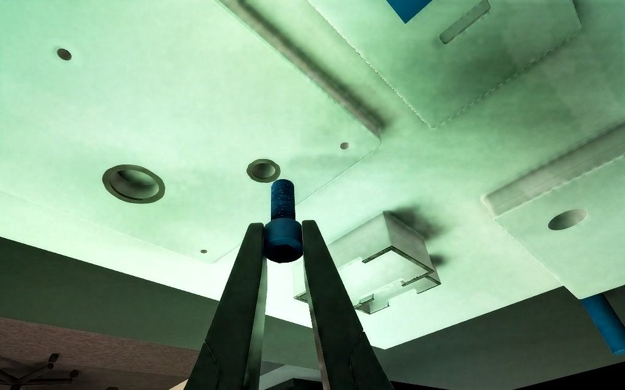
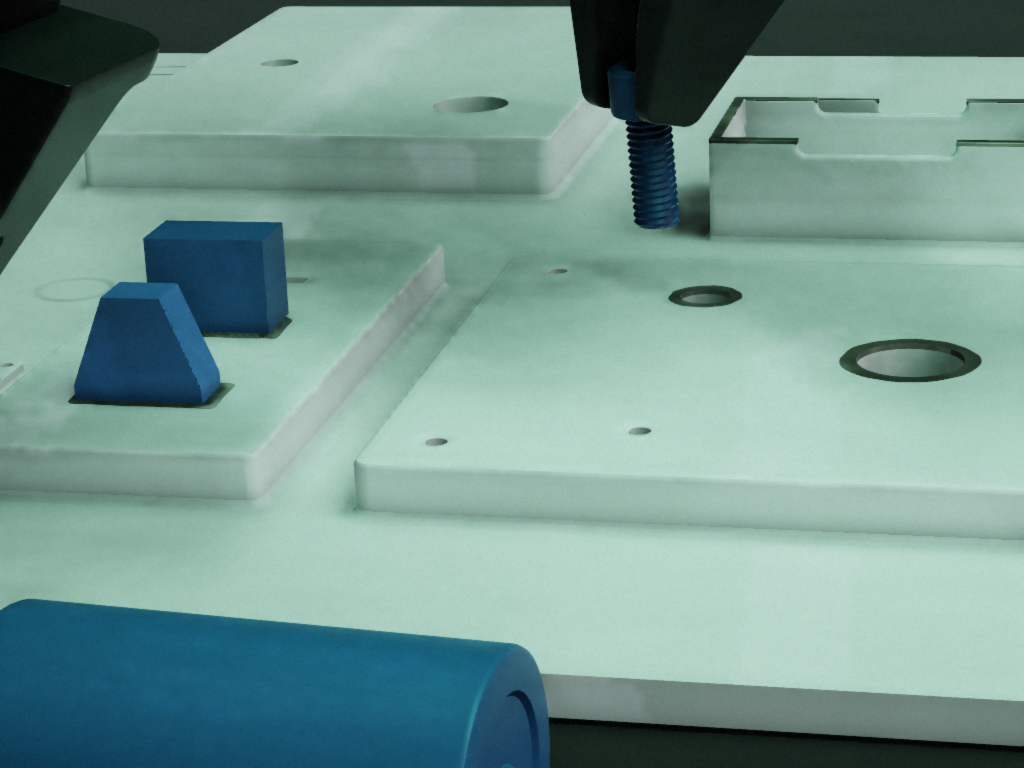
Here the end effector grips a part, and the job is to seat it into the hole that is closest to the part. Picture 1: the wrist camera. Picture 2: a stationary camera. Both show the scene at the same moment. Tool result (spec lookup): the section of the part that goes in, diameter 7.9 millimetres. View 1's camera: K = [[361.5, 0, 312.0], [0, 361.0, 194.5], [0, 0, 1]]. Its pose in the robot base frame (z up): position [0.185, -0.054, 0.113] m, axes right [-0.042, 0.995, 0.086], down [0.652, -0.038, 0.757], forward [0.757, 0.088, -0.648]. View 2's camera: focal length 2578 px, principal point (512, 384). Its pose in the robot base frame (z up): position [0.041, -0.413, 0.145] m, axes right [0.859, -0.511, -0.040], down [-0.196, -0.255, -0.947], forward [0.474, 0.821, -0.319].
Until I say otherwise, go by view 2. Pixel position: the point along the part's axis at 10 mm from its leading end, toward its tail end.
(652, 167)
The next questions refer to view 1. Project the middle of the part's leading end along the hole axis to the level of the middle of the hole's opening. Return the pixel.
(281, 160)
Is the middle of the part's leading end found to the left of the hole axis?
No
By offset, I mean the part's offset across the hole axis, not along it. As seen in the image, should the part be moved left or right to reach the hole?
Left
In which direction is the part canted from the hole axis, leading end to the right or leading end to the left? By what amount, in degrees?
Right, 1.2 deg
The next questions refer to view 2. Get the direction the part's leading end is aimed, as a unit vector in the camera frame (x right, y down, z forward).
[0.10, 0.92, 0.37]
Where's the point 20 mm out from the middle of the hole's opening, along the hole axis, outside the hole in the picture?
(703, 183)
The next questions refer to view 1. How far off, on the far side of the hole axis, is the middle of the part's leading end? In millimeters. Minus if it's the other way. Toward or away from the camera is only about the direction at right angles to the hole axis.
-5.4
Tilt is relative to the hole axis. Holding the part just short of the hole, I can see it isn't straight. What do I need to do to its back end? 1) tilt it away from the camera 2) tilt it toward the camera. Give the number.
1
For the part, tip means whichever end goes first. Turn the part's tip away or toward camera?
toward
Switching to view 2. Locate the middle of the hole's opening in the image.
(705, 296)
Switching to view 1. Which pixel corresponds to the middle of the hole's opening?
(263, 171)
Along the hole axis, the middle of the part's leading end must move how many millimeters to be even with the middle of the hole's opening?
12.7 mm
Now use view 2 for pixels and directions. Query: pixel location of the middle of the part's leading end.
(657, 222)
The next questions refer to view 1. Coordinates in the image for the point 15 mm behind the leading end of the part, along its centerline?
(283, 218)
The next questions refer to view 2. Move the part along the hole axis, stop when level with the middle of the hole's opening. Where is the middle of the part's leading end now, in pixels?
(658, 292)
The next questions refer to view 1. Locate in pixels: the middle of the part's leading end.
(282, 186)
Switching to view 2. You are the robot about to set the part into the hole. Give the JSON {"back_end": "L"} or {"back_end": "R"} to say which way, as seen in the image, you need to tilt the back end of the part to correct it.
{"back_end": "R"}
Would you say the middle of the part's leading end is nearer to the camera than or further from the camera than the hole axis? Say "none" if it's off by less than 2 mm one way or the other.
Further
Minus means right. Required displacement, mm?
-8.1 mm
